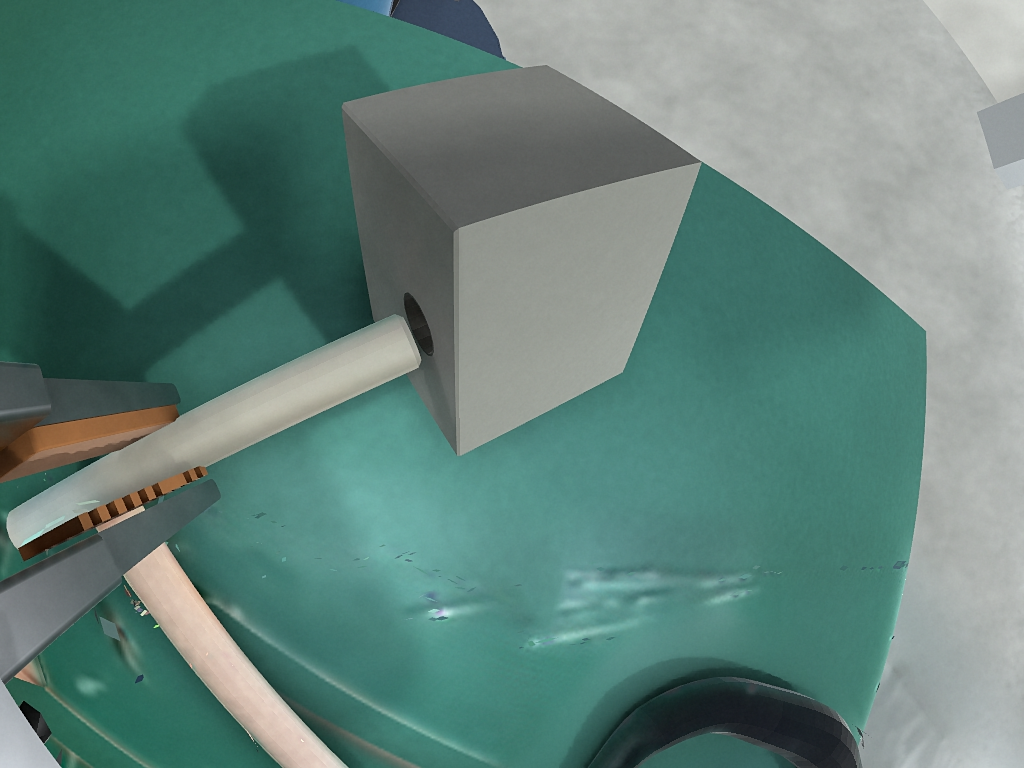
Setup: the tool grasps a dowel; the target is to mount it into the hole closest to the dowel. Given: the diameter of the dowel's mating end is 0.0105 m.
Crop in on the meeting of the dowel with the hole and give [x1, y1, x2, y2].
[220, 240, 470, 490]
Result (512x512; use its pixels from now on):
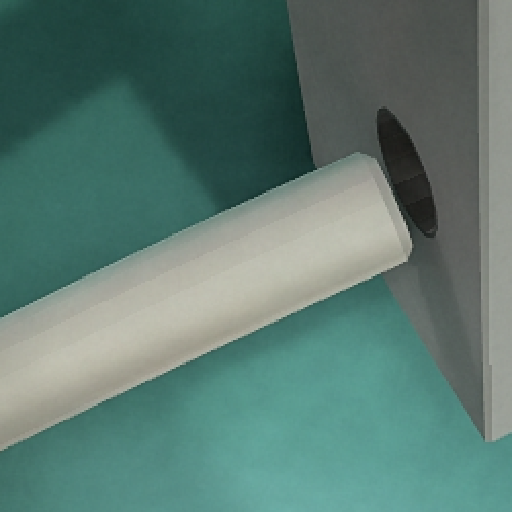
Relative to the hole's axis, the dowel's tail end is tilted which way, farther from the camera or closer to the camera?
farther
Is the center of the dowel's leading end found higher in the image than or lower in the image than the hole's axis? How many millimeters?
lower, 2 mm
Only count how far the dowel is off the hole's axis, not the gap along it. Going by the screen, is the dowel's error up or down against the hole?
The error is down on the screen.
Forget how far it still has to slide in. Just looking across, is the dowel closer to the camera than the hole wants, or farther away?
farther away
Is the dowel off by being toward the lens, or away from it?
Away from the lens, 2 mm.
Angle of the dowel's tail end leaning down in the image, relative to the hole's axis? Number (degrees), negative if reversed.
1
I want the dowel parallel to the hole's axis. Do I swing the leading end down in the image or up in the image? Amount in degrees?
down, 1°
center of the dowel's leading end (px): [392, 201]
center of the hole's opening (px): [405, 173]
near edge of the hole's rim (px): [421, 165]
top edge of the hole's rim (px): [381, 112]
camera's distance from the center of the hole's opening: 9.2 cm
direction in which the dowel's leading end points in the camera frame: [0.89, -0.41, 0.21]
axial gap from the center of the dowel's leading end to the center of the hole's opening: 2 mm
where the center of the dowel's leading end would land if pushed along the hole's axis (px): [407, 195]
